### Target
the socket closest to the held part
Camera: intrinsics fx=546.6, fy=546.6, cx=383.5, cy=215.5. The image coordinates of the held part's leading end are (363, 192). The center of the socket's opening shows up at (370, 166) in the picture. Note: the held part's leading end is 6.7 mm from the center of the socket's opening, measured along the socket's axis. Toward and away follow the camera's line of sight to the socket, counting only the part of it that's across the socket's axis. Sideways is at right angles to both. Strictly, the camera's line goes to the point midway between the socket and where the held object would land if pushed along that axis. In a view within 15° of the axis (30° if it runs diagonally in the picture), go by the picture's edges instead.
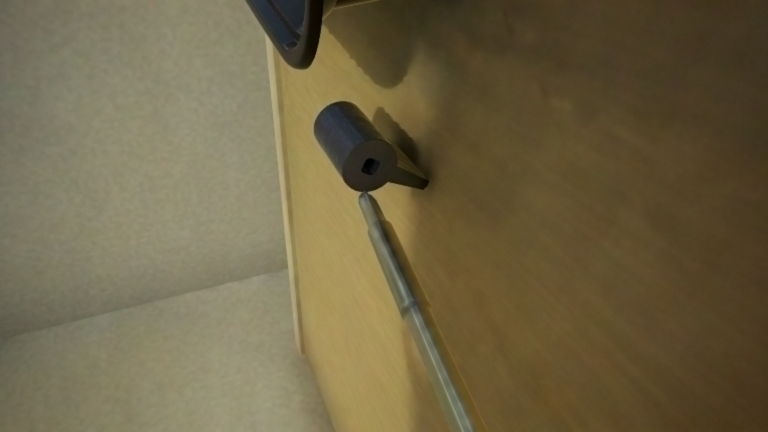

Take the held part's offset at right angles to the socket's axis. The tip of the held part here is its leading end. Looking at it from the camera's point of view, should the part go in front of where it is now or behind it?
front

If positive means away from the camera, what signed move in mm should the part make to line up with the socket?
-2 mm

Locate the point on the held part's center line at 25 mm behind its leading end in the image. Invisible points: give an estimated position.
(382, 236)

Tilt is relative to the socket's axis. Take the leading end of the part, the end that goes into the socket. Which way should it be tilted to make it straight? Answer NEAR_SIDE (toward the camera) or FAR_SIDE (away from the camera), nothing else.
NEAR_SIDE

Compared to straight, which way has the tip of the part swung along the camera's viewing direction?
Away from the camera

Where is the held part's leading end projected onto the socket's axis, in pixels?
(378, 176)

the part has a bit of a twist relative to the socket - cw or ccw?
cw

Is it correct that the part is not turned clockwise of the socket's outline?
No

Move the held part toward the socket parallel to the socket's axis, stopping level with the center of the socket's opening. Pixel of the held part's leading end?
(356, 182)
